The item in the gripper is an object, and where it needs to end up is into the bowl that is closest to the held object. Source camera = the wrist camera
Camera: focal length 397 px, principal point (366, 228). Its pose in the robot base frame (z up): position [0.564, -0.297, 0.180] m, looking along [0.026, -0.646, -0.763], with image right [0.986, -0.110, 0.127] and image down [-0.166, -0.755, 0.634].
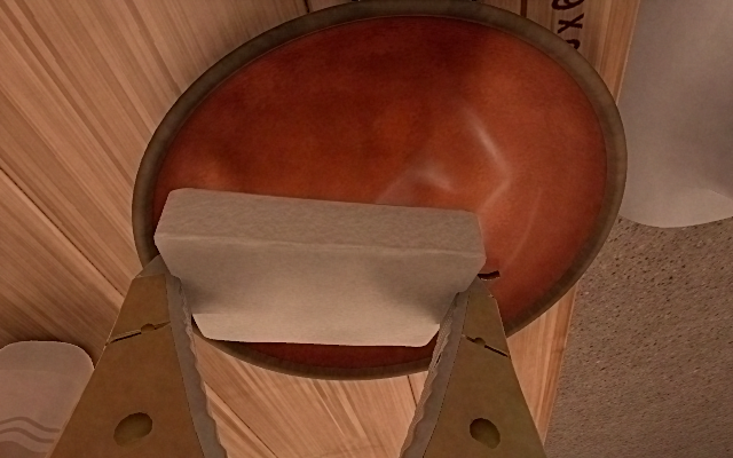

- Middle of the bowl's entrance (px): (391, 257)
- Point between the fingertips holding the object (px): (324, 265)
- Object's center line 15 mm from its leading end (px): (324, 298)
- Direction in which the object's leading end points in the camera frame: [-0.02, -0.82, 0.58]
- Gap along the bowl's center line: 15.5 mm
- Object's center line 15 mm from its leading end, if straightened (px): (328, 291)
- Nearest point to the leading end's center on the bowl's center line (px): (397, 283)
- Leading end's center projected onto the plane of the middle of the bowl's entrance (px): (324, 235)

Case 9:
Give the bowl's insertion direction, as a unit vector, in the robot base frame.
[0.00, 0.00, -1.00]

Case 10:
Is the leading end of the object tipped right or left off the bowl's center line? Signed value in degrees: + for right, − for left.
8

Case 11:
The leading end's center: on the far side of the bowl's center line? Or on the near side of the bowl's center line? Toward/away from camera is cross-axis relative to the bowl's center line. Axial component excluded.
Near side

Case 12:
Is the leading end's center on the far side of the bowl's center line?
No

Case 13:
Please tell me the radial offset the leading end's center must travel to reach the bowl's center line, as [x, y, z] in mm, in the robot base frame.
[26.5, -19.0, 0.0]

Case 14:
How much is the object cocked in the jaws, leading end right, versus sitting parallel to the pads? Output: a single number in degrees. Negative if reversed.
0

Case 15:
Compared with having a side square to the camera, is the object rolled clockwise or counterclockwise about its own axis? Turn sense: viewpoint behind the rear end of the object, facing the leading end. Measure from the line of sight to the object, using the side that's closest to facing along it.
Clockwise

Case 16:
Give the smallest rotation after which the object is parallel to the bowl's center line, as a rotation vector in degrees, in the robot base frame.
[-14, 8, 0]

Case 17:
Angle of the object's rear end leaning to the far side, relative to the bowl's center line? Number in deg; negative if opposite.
14

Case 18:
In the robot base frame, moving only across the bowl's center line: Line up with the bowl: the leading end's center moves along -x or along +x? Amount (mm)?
+x, 26.5 mm
